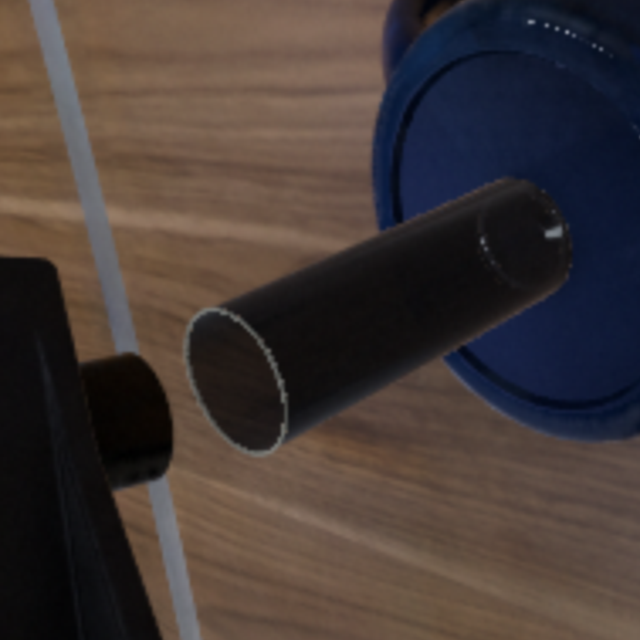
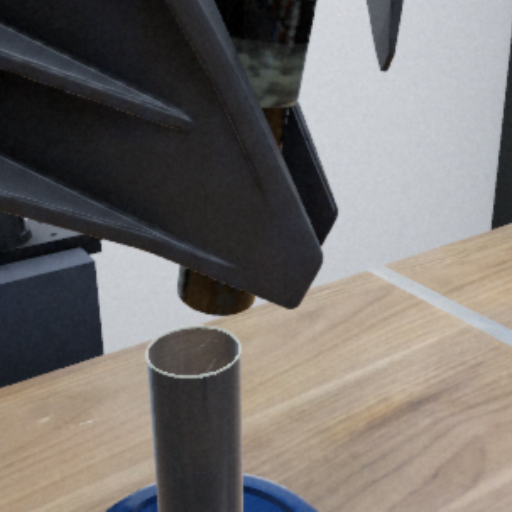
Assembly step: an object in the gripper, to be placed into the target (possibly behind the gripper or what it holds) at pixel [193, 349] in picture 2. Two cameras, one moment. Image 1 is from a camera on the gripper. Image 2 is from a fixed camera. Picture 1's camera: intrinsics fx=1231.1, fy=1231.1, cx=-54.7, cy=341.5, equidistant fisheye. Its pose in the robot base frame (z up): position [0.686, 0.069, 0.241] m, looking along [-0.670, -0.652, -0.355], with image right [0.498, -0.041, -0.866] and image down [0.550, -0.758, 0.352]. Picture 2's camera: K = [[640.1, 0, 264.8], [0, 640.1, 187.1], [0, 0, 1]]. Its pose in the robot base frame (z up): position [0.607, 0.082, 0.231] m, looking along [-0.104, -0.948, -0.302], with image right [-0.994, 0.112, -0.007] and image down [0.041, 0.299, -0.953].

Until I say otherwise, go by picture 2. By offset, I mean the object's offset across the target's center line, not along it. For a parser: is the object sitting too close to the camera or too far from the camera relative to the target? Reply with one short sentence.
It is too far from the camera.
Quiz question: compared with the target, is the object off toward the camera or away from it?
Away from it
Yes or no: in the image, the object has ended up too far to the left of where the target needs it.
No
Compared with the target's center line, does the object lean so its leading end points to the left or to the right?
Left
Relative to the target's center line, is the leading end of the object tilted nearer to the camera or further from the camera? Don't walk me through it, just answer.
Further
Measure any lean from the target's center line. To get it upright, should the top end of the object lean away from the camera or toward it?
away
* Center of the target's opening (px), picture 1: (232, 383)
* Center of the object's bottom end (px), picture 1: (142, 416)
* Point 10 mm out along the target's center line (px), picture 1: (166, 415)
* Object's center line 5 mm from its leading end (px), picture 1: (105, 424)
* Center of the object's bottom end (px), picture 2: (216, 294)
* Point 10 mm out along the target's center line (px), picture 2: (191, 303)
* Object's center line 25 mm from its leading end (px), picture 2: (233, 180)
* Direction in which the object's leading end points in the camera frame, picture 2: [-0.16, 0.91, 0.38]
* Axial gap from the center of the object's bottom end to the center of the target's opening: 9.5 mm
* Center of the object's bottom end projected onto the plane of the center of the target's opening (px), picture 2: (217, 336)
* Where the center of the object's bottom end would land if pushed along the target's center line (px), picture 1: (203, 387)
